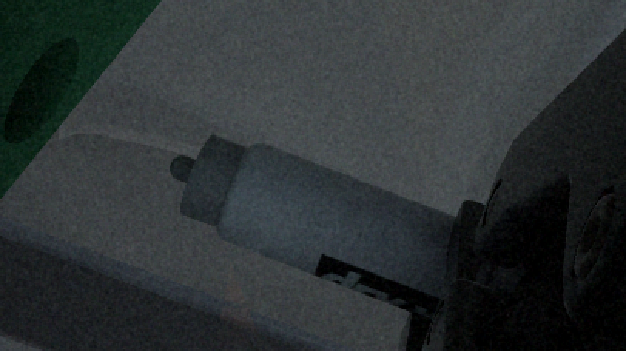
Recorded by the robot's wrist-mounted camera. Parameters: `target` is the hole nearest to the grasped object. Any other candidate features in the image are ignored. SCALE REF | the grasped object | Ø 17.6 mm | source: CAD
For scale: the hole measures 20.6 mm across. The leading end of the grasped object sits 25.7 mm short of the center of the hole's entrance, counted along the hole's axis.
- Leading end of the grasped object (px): [170, 163]
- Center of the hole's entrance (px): [43, 91]
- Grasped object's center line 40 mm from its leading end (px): [393, 249]
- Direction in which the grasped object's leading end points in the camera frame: [-0.93, -0.36, -0.01]
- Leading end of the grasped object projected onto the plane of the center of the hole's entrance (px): [36, 88]
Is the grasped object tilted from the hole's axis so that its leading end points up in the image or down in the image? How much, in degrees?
Down, 8°
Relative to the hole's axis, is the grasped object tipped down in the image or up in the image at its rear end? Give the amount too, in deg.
Up, 8°
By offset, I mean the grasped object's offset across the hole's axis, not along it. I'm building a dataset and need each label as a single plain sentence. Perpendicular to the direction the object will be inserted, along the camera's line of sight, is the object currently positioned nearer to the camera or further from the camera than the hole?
It is positioned nearer to the camera.
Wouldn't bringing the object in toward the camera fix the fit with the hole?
No
